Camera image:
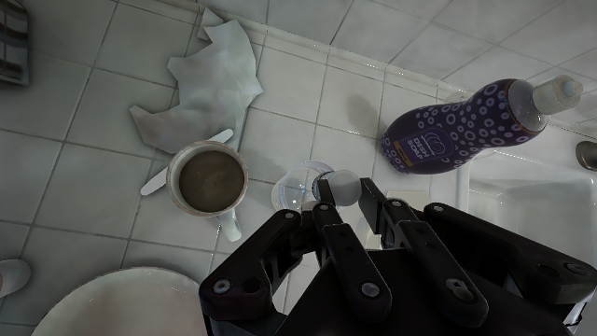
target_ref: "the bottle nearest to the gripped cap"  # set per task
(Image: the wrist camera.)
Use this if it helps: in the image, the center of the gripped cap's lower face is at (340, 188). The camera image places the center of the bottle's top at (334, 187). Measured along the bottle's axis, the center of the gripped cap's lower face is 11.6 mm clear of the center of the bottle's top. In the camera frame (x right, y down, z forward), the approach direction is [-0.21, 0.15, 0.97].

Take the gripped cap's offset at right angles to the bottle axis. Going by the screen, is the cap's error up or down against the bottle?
The error is down on the screen.

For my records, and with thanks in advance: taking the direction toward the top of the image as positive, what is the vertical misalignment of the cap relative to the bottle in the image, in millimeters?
-2.1 mm

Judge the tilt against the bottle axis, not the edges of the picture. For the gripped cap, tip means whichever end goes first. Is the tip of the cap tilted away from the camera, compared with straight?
Yes

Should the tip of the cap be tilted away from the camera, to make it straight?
No
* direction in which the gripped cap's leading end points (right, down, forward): [-0.03, 0.13, 0.99]
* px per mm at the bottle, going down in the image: 1.3
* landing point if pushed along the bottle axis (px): (334, 189)
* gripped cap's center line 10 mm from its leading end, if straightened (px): (346, 187)
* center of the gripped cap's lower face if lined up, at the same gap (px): (339, 185)
